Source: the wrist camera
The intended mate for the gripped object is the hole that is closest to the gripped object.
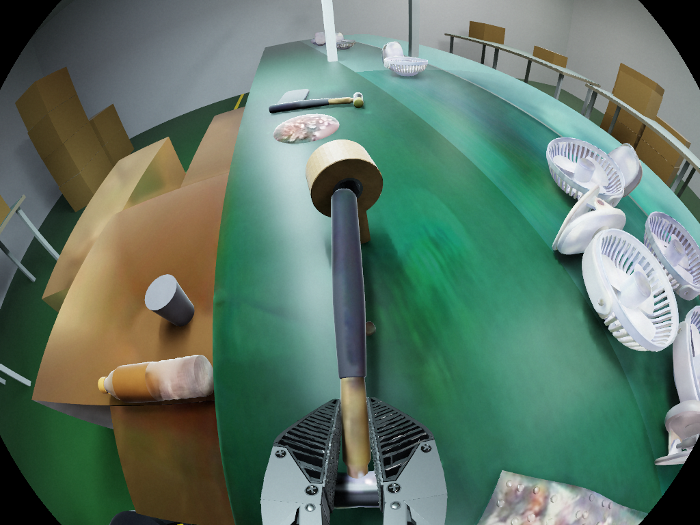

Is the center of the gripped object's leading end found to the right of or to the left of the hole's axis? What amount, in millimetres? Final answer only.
Left, 5.0 mm

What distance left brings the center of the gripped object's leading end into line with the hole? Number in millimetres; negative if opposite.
-5.0

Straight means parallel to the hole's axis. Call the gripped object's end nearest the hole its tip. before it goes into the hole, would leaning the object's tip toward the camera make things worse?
yes

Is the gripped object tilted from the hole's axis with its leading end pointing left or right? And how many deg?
Right, 14°

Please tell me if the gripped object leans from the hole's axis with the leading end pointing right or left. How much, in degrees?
Right, 14°
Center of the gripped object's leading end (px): (343, 195)
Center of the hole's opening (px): (348, 190)
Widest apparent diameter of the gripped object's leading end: 22 px
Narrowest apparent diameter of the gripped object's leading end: 15 px
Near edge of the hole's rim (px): (344, 181)
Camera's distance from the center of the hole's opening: 23.6 cm
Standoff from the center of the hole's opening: 5.1 mm
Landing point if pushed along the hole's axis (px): (342, 192)
